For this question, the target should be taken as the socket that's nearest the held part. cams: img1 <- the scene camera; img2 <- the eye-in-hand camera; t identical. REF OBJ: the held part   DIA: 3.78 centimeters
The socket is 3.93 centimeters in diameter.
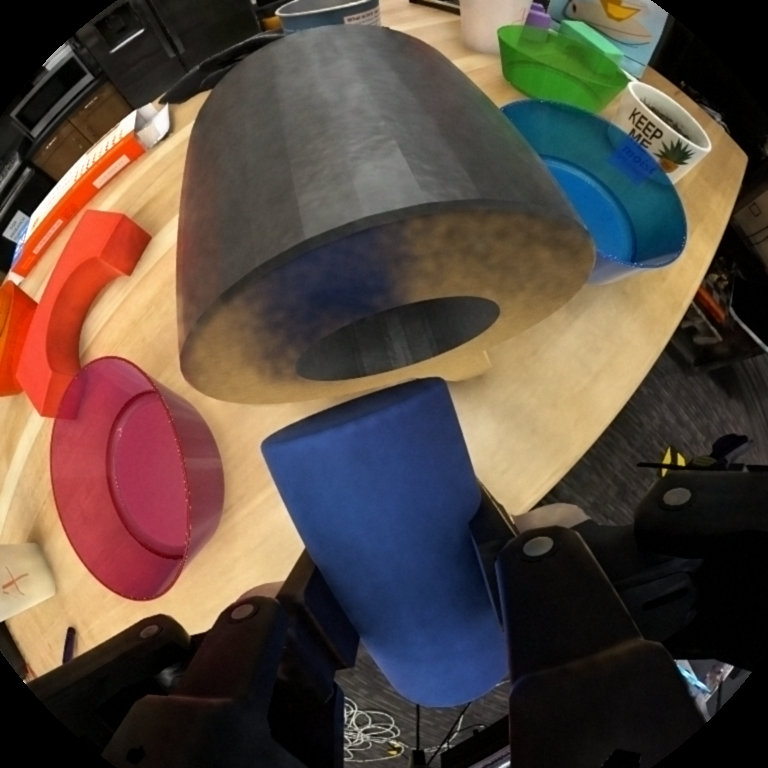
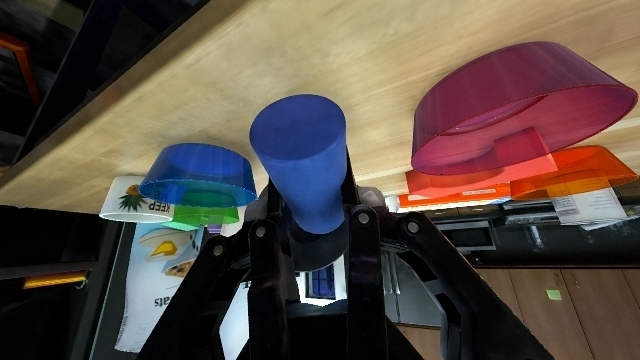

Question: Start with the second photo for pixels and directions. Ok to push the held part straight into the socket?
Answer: Not yet. Swing the held part's tail end 4° to the right and 13° toward the bottom of the picture, pivoting on its leading end. Move the held part 12 mm to the left and 4 mm toward the bottom of the picture. Then push it straight in.
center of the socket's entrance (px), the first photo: [400, 346]
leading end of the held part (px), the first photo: [350, 407]
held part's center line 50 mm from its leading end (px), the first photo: [426, 598]
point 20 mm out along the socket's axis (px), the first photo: [431, 451]
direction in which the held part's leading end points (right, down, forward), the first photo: [-0.33, -0.94, -0.06]
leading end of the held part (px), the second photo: [320, 207]
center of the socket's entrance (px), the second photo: [303, 215]
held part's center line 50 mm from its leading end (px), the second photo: [307, 164]
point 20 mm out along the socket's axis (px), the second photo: [299, 210]
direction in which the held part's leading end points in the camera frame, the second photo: [0.12, 0.54, 0.84]
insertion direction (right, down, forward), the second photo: [0.06, 0.33, 0.94]
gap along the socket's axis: 8 mm
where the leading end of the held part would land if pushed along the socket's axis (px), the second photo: [320, 210]
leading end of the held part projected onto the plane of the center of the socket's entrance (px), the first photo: [340, 369]
